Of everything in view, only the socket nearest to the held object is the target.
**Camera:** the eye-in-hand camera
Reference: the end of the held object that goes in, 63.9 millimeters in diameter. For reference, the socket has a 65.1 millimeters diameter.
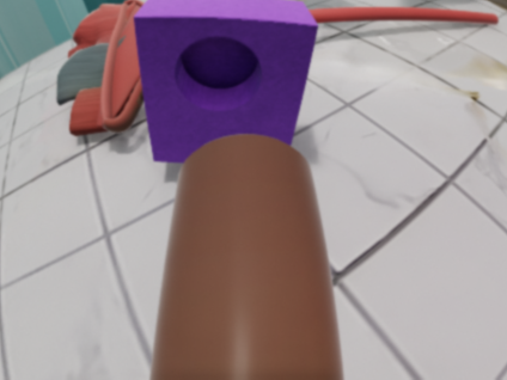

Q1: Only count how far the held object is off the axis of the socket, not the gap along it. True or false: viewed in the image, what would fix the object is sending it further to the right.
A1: False
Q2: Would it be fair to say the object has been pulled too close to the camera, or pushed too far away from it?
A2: pulled
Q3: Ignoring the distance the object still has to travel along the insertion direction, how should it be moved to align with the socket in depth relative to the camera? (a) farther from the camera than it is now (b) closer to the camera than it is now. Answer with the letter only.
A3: a
